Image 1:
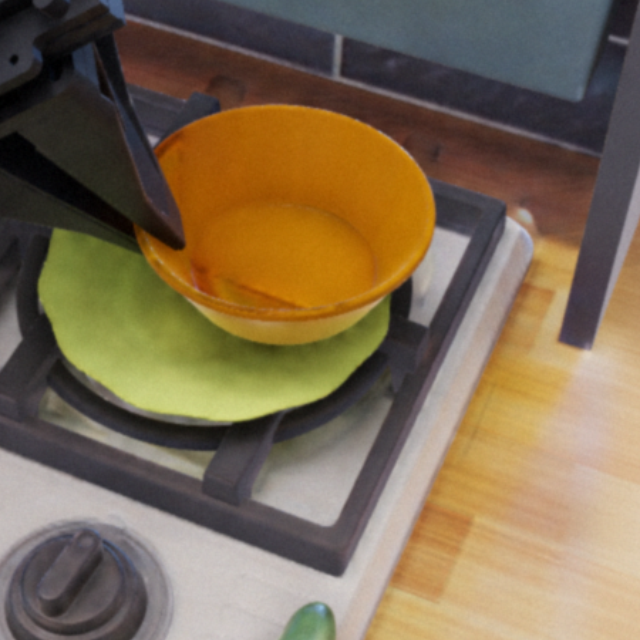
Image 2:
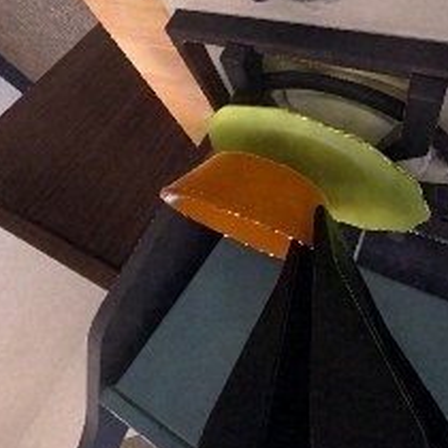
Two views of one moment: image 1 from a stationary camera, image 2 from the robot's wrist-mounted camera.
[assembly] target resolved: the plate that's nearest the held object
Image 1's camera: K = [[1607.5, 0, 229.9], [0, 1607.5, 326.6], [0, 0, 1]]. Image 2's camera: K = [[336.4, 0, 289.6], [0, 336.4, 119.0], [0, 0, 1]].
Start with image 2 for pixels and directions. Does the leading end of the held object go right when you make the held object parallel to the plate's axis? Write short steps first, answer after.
Leading end at [271, 179]
20 mm back along its center line: [254, 221]
If it were straight, that would be at [251, 219]
The difference has a component of 2.9 px right
At about 2.33 px/mm, that's 2.9 / 2.33 = 1.2 mm
Its rear end leans asin(1.2 / 20) = 3° that way, so its leading end points left
Answer: Yes
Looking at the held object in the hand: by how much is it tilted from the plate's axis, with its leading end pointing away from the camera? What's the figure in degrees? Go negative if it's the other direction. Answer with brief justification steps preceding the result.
If it were straight, the held object would be seen about 71° from end-on
It's seen about 74° from end-on
Its rear end leans 74 - 71 = 3° away from the camera, so its leading end points toward the camera
Answer: -3
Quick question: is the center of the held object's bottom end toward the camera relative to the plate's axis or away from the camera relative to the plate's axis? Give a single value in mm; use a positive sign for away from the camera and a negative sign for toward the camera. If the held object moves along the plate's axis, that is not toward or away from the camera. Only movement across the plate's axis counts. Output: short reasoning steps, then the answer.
Image 2: leading end at [271, 179], plate at [308, 179]
Image 1: leading end at [282, 275], plate at [225, 271]
Let g be the gap along the axis, d the offset away from image 2's camera, and s the offset to the right in image 2
s ≈ -15.2 mm
In image 2 it looks 7.0 mm out along the axis: 0.93 g + 0.36 d + 0.02 s = 7.0
In image 1 it looks 15.7 mm across the axis (right is positive): 0.72 d - 0.7 s = 15.7
Solving: g = 5.1 mm, d = 7.0 mm
Answer: +7.0
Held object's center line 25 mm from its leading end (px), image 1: [283, 207]
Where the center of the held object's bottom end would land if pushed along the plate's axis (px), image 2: [275, 169]
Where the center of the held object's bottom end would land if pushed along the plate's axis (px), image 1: [282, 286]
